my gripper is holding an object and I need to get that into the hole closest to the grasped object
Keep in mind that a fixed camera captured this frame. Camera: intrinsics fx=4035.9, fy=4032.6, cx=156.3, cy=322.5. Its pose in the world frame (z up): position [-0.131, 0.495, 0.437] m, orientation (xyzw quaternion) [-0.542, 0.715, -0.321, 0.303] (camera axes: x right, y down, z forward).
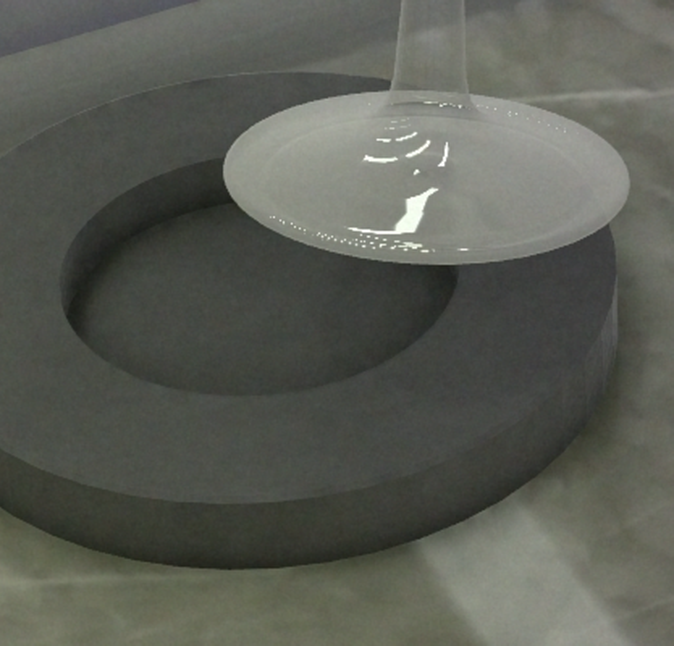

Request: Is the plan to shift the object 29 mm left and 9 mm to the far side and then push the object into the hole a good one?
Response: No. Swing the object's back end 5.6° left and 11.9° to the near side, pivoting on its bottom. Then make that move, and guide it straight in.
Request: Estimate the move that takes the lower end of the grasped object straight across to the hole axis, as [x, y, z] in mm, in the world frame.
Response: [15.6, 26.0, 0.0]
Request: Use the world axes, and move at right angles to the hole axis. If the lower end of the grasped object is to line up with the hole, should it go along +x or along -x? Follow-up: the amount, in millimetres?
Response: +x, 16 mm
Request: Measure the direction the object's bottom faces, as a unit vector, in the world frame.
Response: [-0.18, 0.14, -0.97]
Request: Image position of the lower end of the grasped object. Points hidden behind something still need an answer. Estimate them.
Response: x=425, y=182
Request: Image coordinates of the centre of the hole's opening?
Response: x=258, y=269
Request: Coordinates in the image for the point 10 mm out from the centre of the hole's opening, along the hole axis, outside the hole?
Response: x=254, y=222
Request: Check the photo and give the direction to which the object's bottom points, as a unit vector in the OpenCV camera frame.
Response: [-0.01, 0.90, 0.44]
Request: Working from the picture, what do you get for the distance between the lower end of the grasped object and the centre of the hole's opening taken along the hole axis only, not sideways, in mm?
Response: 23 mm
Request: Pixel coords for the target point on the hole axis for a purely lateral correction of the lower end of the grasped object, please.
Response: x=249, y=161
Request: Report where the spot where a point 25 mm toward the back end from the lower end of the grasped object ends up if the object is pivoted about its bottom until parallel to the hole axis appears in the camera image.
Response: x=418, y=55
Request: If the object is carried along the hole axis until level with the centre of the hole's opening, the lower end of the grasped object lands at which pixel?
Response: x=431, y=291
